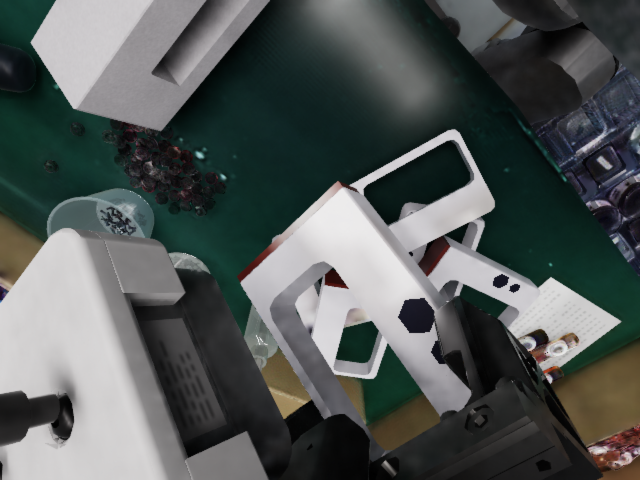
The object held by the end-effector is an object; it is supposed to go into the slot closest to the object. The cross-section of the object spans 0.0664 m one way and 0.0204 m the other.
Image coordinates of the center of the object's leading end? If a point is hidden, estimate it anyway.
[295, 233]

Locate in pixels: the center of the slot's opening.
[203, 32]

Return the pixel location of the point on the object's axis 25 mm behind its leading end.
[325, 277]

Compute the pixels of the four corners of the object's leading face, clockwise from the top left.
[236, 276], [338, 180], [356, 188], [261, 275]

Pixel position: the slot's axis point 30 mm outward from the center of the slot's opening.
[234, 72]

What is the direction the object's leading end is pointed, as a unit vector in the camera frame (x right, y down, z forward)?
[-0.54, -0.78, 0.33]

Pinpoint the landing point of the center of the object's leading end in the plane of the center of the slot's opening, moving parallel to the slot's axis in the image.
[161, 49]

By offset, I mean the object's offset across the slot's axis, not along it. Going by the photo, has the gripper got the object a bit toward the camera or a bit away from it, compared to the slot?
A bit toward the camera, 8 mm.

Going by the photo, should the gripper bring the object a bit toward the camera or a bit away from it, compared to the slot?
A bit away from the camera, 8 mm.

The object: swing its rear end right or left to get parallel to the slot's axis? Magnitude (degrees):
1° right

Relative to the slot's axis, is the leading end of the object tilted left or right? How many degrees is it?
1° right

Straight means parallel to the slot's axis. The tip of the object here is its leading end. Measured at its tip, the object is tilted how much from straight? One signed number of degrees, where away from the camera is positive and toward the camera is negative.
+9°

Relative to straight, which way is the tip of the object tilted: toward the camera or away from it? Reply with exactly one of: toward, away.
away

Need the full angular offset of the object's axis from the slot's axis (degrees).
9
